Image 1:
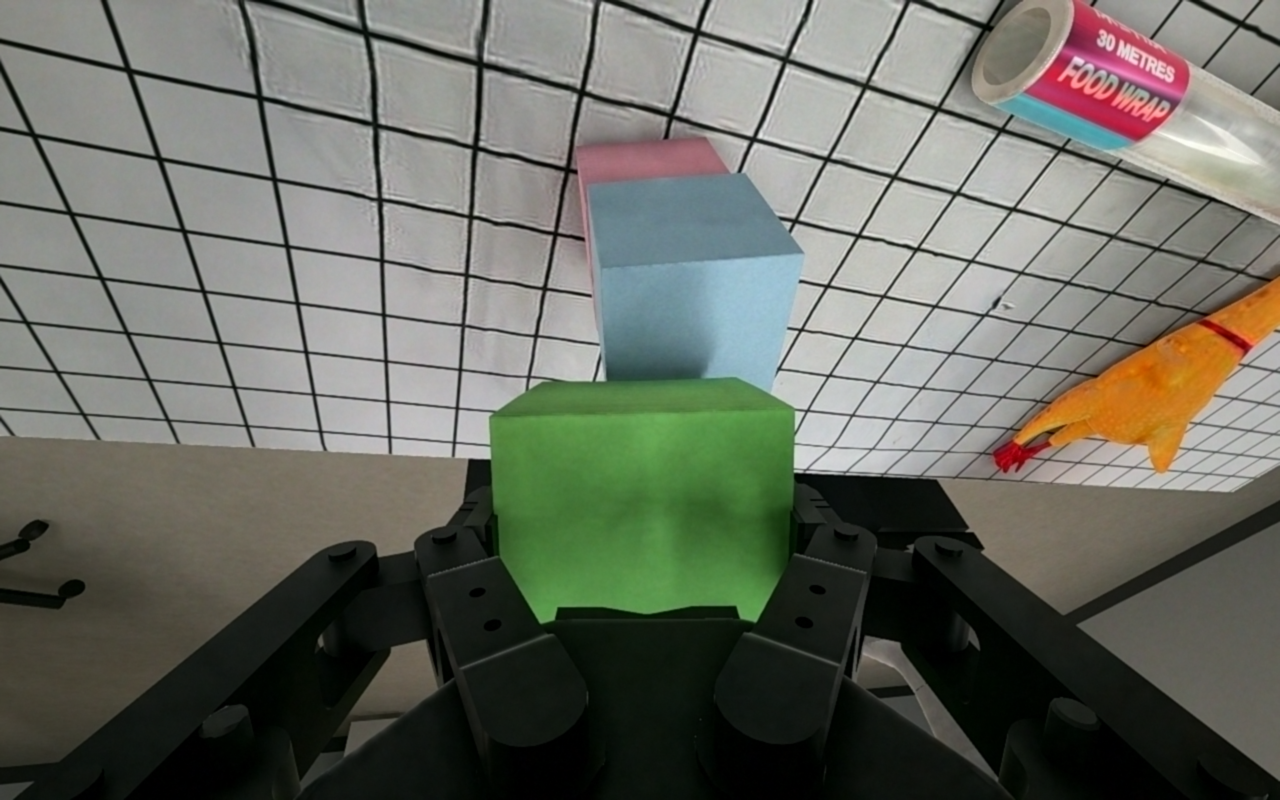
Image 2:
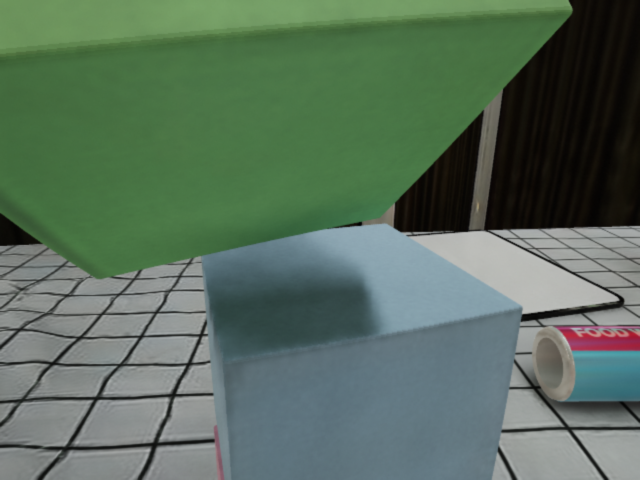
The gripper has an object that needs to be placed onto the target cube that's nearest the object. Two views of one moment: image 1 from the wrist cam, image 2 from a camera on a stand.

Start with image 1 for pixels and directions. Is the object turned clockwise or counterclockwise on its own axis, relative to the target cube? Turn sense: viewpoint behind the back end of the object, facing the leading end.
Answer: clockwise
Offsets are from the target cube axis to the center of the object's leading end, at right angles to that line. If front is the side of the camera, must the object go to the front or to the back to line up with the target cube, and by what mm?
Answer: To the front, 27 mm.
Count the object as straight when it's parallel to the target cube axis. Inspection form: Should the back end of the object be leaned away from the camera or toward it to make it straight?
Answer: The back end should be leaned 37.1° away from the camera.
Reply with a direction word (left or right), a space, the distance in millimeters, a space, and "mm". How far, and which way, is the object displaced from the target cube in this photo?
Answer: left 32 mm
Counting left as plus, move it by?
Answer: -32 mm
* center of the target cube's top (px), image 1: (696, 346)
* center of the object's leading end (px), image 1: (641, 470)
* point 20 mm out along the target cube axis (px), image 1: (709, 381)
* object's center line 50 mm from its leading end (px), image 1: (644, 521)
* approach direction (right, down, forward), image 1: [-0.14, -0.70, 0.70]
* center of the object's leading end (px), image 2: (261, 191)
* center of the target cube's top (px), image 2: (333, 267)
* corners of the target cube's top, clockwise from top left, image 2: (196, 240), (386, 221), (529, 306), (220, 364)
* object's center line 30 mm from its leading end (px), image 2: (223, 49)
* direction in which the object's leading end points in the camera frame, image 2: [0.27, 0.93, -0.24]
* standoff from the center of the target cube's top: 31 mm
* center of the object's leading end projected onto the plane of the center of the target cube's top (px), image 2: (267, 344)
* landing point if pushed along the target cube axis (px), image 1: (630, 412)
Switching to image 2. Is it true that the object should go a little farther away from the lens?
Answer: Yes
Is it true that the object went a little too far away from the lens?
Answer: No
